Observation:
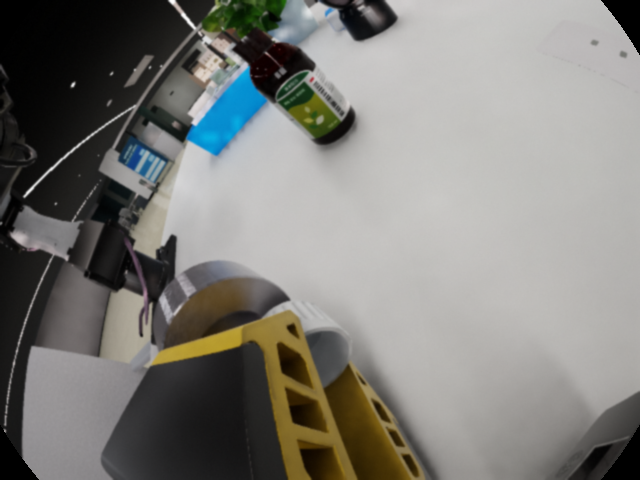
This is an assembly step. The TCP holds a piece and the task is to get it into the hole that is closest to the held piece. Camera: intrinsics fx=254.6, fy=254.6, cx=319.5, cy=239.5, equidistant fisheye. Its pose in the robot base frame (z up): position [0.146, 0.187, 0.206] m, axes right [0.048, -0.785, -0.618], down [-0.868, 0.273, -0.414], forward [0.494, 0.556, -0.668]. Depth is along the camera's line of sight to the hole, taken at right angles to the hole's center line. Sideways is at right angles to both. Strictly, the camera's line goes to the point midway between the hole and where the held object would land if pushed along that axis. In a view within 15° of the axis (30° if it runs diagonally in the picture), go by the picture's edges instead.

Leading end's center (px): [290, 331]
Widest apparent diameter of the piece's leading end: 75 px
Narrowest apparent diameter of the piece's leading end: 57 px
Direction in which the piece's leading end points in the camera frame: [-0.47, -0.25, 0.85]
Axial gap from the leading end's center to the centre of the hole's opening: 4.1 mm
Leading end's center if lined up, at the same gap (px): [242, 354]
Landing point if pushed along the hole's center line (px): [284, 327]
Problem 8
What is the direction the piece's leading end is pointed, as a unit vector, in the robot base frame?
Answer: [0.61, 0.77, -0.17]
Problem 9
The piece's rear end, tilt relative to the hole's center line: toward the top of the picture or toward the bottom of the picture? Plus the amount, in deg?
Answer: 13 degrees down
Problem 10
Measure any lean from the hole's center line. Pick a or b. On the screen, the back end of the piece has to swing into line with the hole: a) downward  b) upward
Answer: b
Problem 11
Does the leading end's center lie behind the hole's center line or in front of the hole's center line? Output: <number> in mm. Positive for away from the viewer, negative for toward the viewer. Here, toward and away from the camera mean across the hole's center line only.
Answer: +9.6
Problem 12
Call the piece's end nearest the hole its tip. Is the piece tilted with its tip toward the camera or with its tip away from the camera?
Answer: It's tilted 5° with its tip away from the camera.
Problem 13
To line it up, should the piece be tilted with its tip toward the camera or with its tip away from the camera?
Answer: Tilt it 5° with its tip toward the camera.
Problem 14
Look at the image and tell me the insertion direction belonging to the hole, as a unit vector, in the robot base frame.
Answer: [0.48, 0.87, 0.00]
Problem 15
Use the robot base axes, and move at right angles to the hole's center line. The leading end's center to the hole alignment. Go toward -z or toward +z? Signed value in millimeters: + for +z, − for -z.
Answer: +16.2
